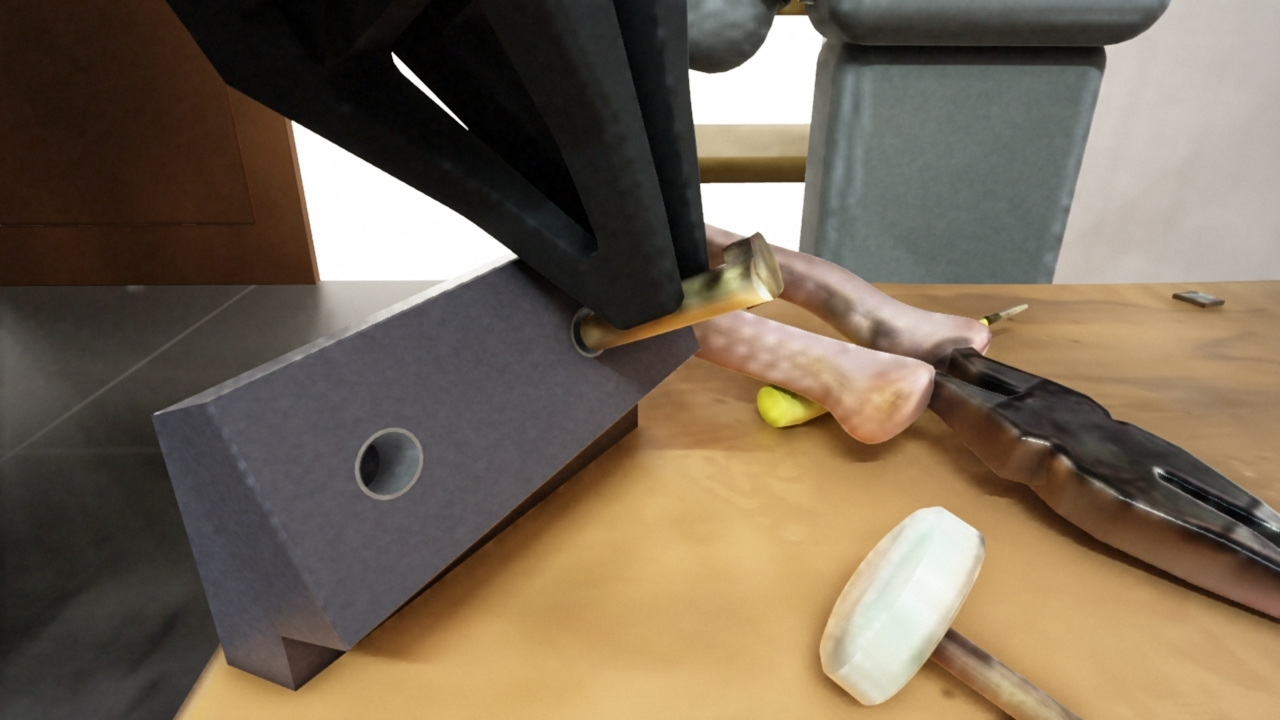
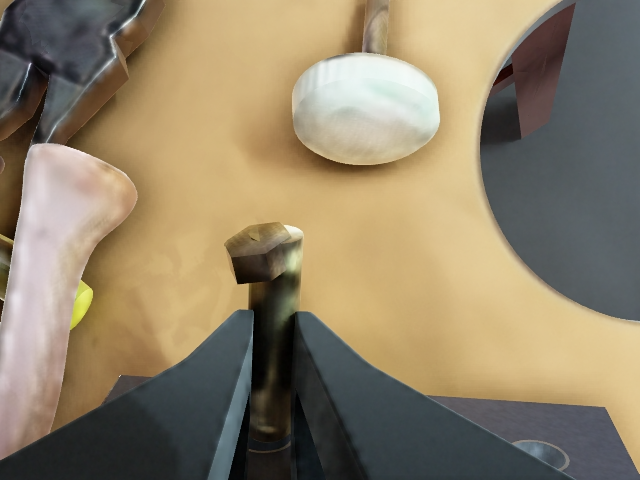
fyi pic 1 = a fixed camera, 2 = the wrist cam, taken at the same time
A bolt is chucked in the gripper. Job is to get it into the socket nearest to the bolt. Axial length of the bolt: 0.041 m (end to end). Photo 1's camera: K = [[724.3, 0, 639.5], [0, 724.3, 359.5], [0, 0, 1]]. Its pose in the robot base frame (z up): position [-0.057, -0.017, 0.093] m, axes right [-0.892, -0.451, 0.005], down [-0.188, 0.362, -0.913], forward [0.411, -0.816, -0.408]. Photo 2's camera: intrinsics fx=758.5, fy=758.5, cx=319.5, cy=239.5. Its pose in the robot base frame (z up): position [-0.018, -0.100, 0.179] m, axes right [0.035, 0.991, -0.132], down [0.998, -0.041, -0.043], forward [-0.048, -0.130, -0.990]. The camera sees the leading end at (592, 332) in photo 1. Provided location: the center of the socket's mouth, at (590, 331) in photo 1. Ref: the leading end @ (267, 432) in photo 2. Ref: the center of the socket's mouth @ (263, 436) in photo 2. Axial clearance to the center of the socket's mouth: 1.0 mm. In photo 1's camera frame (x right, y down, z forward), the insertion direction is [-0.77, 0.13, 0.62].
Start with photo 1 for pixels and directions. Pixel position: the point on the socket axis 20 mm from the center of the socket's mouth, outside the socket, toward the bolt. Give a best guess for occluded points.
(672, 313)
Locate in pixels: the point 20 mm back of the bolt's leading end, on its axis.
(670, 306)
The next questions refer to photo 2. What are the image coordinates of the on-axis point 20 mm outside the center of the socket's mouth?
(264, 339)
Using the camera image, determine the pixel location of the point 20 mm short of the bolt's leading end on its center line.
(269, 339)
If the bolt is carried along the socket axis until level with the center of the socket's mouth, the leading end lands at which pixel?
(267, 436)
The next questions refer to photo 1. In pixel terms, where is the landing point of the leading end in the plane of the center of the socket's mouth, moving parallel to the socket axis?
(588, 332)
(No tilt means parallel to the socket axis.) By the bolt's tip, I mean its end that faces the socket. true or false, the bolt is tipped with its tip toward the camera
false
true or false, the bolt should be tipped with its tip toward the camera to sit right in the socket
true
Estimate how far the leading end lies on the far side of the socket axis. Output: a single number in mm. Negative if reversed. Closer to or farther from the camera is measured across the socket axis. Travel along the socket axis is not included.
-0.7
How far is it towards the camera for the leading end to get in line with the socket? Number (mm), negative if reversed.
-0.7
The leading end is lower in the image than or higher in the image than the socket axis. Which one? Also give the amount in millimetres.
0.2 mm lower
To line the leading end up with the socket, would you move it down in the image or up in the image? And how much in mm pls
0.2 mm up
